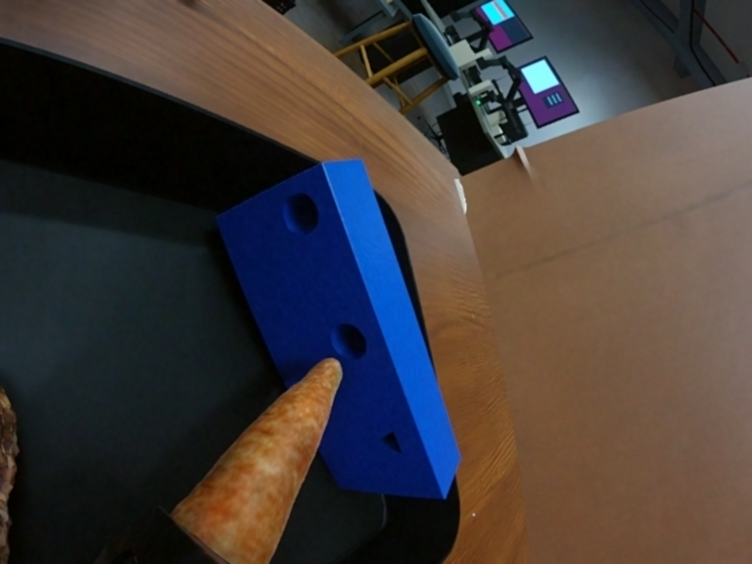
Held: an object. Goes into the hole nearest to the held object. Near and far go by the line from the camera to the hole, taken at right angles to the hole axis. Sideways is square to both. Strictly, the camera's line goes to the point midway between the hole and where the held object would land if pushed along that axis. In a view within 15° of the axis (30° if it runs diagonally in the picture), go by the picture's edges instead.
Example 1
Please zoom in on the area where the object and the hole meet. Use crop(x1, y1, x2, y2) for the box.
crop(260, 250, 450, 440)
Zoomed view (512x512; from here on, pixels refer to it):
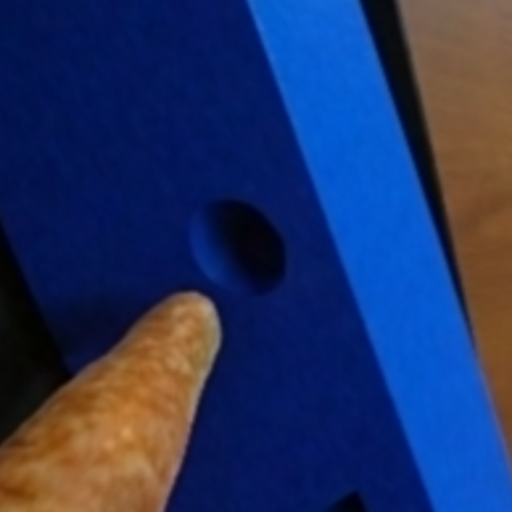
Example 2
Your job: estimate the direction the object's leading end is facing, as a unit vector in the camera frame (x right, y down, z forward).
[0.29, -0.43, 0.86]
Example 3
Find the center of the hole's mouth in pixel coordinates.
(236, 248)
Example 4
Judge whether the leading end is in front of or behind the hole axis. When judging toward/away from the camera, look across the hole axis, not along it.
Behind
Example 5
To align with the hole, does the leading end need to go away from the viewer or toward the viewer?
Toward
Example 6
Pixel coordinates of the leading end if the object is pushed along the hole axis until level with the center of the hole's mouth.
(217, 285)
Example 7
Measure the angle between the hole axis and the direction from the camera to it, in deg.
42
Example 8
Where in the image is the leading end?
(200, 302)
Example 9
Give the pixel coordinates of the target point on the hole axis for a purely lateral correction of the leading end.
(219, 265)
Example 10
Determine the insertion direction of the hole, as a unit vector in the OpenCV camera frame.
[0.42, -0.34, 0.85]
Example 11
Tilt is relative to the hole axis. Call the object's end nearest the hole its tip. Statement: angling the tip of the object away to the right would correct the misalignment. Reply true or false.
true
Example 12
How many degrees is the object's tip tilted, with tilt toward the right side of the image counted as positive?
-9°
